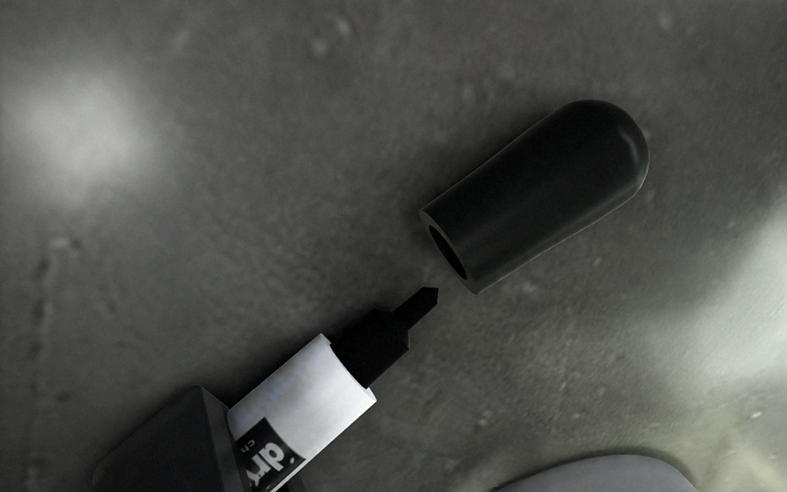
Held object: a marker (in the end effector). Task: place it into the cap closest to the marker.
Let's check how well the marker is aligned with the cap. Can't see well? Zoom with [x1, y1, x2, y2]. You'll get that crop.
[260, 160, 520, 420]
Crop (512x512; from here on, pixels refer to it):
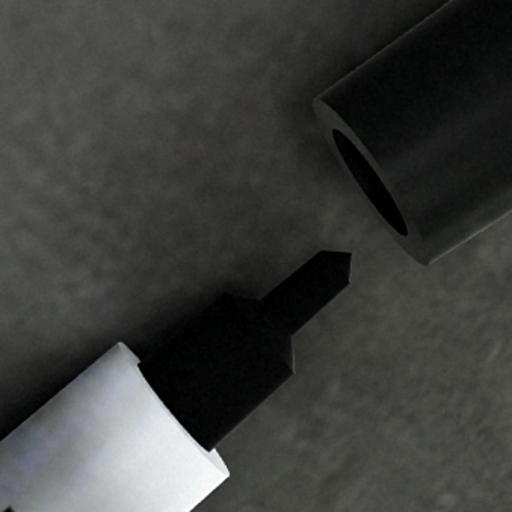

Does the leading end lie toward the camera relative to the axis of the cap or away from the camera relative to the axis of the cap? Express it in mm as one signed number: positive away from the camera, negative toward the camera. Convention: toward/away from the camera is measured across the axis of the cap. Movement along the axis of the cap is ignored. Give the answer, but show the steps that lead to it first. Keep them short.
Leading end at [351, 252], cap at [369, 182]
Gap along the axis ≈ 3.4 mm
Pushed straight in, it lands at [382, 231]
Its miss has a component of 17.2 px away from the camera
Scale that way ≈ 1.76 px/mm
Offset = 17.2 / 1.76 = 9.8 mm
Answer: +9.8

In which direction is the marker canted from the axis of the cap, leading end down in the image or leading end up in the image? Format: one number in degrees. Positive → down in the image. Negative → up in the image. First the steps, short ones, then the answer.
Leading end at [351, 252]
30 mm back along its center line: [94, 476]
If it were straight, that would be at [72, 443]
The difference has a component of 39.1 px down in the image
At about 11.52 px/mm, that's 39.1 / 11.52 = 3.4 mm
Its tail end leans asin(3.4 / 30) = 7° that way, so its leading end points up in the image
Answer: -7

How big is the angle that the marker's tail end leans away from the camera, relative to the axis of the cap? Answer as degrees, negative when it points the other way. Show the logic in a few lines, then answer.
If it were straight, the marker would be seen about 84° from end-on
It's seen about 82° from end-on
Its tail end leans 84 - 82 = 2° toward the camera, so its leading end points away from the camera
Answer: -2
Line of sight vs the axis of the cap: 81 deg
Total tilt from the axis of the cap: 7 deg
